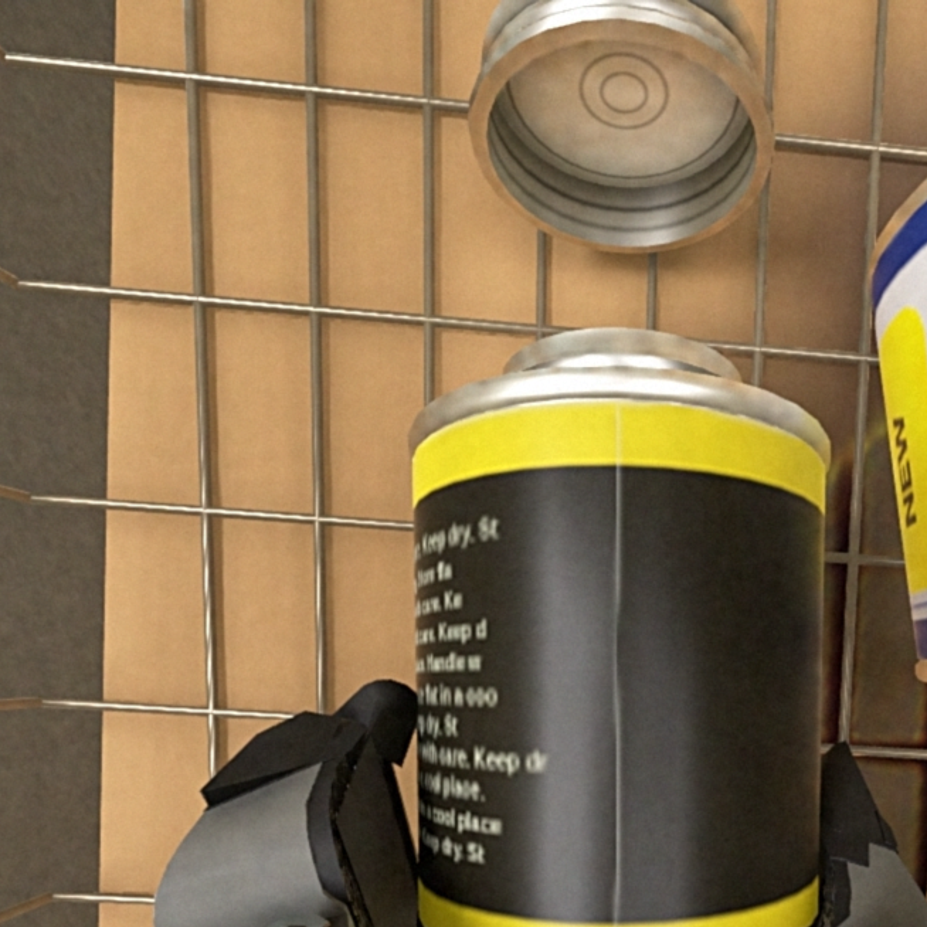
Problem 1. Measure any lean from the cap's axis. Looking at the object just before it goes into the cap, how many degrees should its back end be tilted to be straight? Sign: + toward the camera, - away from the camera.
-2°
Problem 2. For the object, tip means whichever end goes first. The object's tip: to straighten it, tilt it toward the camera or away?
Toward, by 2°.
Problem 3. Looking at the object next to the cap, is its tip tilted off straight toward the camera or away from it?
Its tip is tilted off away from the camera.
